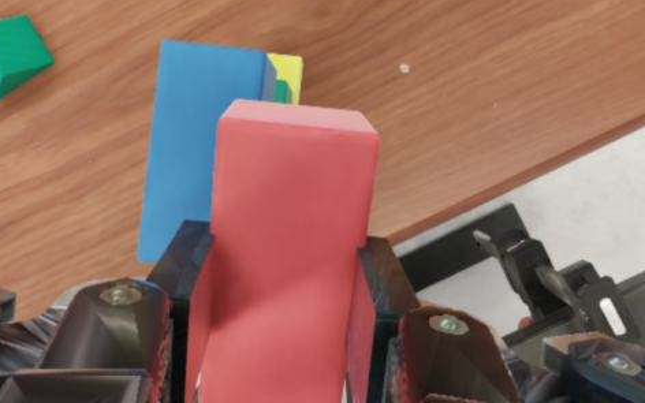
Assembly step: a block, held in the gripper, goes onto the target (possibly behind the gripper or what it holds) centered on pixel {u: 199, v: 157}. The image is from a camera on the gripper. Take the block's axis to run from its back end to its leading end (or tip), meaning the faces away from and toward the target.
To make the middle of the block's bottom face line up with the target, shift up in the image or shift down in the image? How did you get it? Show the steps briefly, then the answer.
Leading end at (285, 228), target at (199, 157)
Gap along the axis ≈ 12.3 mm
Pushed straight on, it lands at (289, 223)
Its miss has a component of 65.2 px down in the image
Scale that way ≈ 3.78 px/mm
Offset = 65.2 / 3.78 = 17.2 mm
Final answer: up

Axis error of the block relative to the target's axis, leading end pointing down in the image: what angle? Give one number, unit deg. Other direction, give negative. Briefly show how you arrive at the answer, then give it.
Leading end at (285, 228)
20 mm back along its center line: (284, 261)
If it were straight, that would be at (276, 239)
The difference has a component of 22.9 px down in the image
At about 4.83 px/mm, that's 22.9 / 4.83 = 4.7 mm
Its back end leans asin(4.7 / 20) = 14° that way, so its leading end points up in the image
Final answer: -14

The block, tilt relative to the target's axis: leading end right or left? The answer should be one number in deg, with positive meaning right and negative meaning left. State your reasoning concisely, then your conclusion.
Leading end at (285, 228)
20 mm back along its center line: (284, 261)
If it were straight, that would be at (276, 239)
The difference has a component of 7.2 px right
At about 4.84 px/mm, that's 7.2 / 4.84 = 1.5 mm
Its back end leans asin(1.5 / 20) = 4° that way, so its leading end points left
Final answer: -4

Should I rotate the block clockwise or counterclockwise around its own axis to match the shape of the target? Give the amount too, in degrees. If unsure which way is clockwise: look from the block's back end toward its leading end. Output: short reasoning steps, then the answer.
Across its leading end, its midline runs from (224, 222) to (345, 234)
Matched to the target, that would run from (224, 221) to (345, 234)
So it's rolled about 1° counterclockwise
Final answer: clockwise, 1°
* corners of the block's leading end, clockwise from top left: (233, 97), (362, 111), (330, 343), (216, 333)
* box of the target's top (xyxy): [133, 37, 267, 277]
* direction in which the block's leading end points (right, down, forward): [-0.01, -0.27, 0.96]
